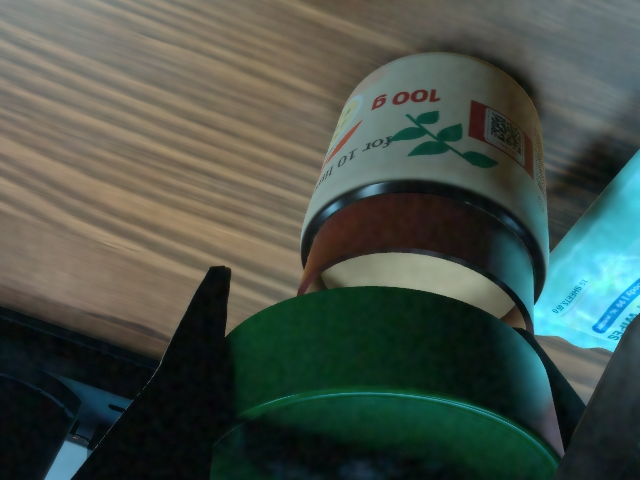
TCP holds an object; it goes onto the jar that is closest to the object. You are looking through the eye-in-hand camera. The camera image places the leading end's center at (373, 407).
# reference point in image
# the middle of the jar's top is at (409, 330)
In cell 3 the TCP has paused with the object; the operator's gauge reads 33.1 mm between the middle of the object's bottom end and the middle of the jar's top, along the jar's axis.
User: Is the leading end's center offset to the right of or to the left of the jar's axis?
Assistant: left

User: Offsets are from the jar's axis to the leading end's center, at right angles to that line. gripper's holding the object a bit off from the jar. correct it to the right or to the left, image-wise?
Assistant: to the right

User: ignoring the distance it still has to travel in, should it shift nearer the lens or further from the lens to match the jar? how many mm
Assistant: further from the lens, 17.1 mm

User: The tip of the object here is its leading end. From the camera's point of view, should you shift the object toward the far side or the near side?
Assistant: The far side

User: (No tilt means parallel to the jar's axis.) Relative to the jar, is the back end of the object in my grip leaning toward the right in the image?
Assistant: Yes

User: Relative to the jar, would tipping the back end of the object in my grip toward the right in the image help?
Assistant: No

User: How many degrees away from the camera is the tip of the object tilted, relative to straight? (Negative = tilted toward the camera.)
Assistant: 5°

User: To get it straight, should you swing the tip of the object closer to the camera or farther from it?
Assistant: closer
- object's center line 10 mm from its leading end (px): (373, 452)
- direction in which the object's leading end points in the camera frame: [0.06, -0.65, 0.76]
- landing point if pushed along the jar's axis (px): (395, 282)
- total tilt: 10 deg
